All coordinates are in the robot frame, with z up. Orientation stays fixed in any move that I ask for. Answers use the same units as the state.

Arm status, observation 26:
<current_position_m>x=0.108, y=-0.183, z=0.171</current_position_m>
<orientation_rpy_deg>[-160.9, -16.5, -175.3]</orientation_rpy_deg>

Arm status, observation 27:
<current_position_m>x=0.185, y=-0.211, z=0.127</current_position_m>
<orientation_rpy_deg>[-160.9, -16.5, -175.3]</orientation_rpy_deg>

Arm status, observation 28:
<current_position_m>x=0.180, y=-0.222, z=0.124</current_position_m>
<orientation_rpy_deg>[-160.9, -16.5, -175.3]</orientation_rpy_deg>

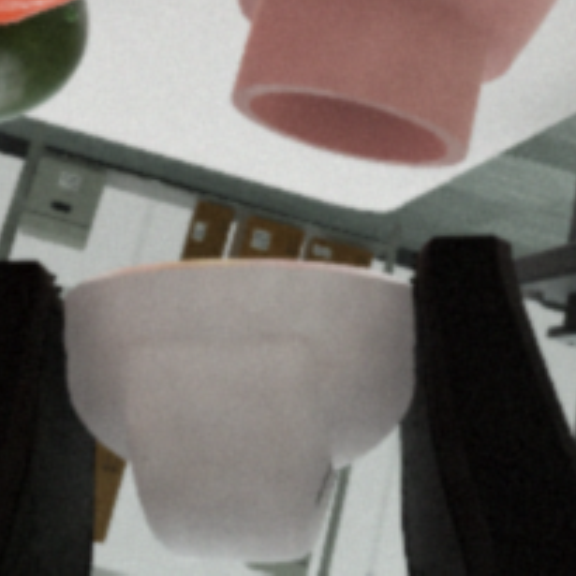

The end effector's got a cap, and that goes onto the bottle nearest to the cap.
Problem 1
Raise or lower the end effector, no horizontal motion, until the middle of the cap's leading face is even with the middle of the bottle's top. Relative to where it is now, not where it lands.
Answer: x=0.000, y=0.000, z=-0.013
